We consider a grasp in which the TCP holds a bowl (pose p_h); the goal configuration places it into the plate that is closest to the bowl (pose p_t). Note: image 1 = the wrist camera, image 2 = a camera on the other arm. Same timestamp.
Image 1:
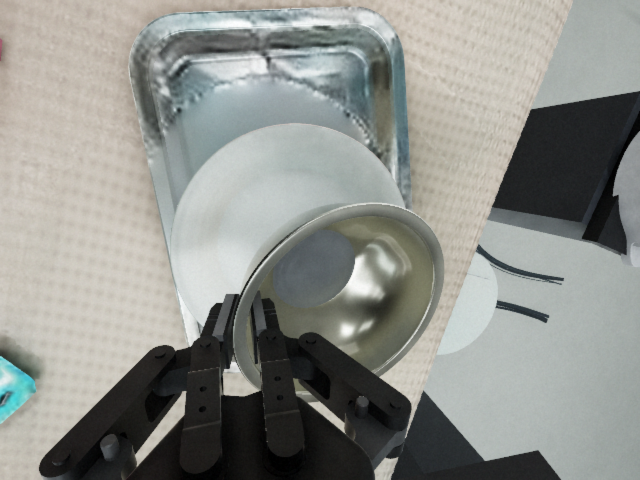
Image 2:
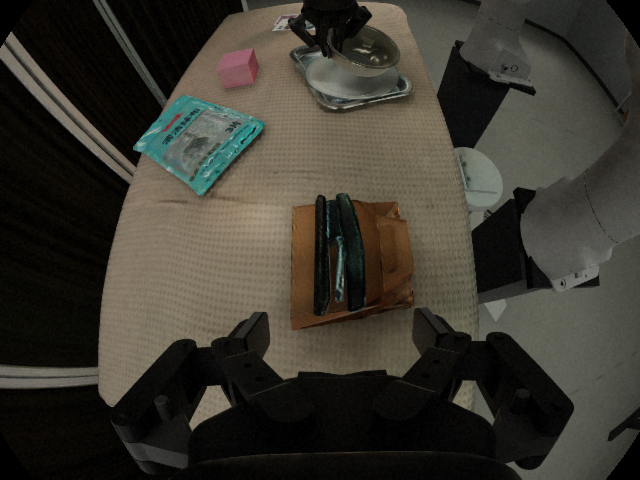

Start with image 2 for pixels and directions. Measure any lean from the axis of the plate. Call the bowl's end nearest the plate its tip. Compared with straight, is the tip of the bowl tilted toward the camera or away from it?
The tip is tilted 9.5° away from the camera.
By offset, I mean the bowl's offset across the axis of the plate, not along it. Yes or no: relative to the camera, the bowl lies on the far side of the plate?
No
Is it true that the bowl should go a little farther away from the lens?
Yes
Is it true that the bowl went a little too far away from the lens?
No
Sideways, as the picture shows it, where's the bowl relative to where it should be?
Too far right
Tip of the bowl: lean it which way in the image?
Right
